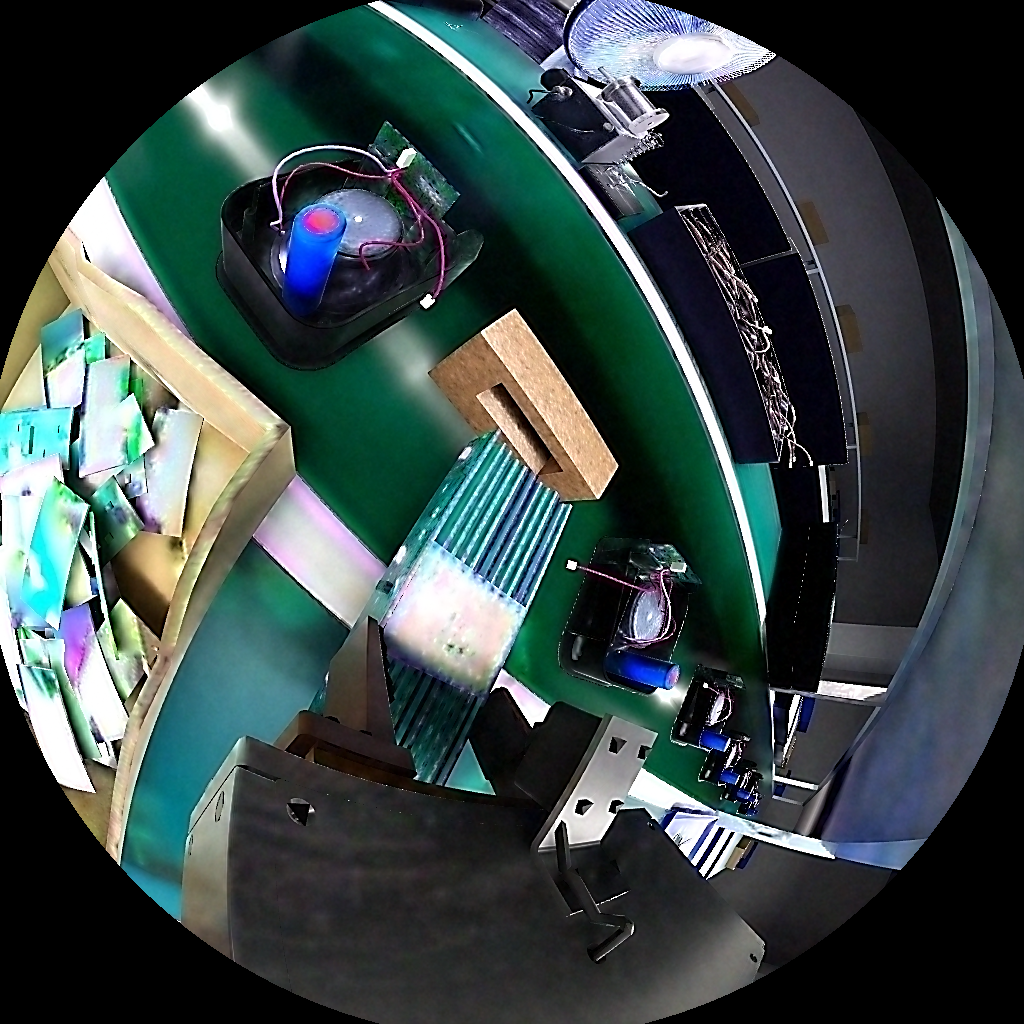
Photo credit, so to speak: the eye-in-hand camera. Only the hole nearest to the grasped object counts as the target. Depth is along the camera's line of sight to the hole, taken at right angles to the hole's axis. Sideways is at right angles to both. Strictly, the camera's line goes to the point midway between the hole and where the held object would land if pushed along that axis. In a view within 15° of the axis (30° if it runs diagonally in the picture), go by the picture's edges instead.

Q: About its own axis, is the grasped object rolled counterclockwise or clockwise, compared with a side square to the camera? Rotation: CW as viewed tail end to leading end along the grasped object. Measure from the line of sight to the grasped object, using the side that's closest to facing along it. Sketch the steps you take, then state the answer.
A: Across its leading end, its midline runs from (484, 433) to (557, 508)
Square to the camera, that would run from (472, 446) to (574, 500)
So it's rolled about 31° clockwise
Answer: clockwise
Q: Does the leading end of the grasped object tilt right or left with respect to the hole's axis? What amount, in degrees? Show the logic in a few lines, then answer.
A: Leading end at (523, 473)
50 mm back along its center line: (481, 553)
If it were straight, that would be at (466, 544)
The difference has a component of 16.9 px right
At about 2.15 px/mm, that's 16.9 / 2.15 = 7.9 mm
Its tail end leans asin(7.9 / 50) = 9° that way, so its leading end points left
Answer: 9° left
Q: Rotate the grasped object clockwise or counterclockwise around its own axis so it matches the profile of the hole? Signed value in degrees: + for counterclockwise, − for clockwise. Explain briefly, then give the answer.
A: Across its leading end, its midline runs from (484, 433) to (557, 508)
Matched to the hole, that would run from (485, 433) to (557, 508)
So it's rolled about 1° counterclockwise
Answer: -1
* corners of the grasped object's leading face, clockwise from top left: (470, 439), (500, 426), (573, 505), (542, 510)
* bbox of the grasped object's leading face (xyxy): [470, 426, 573, 510]
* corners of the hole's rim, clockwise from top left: (475, 395), (501, 382), (565, 471), (536, 475)
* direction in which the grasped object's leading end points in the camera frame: [0.41, -0.79, 0.45]
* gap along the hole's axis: 21.7 mm
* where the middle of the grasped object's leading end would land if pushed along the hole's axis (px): (544, 447)
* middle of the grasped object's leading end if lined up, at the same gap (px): (498, 457)
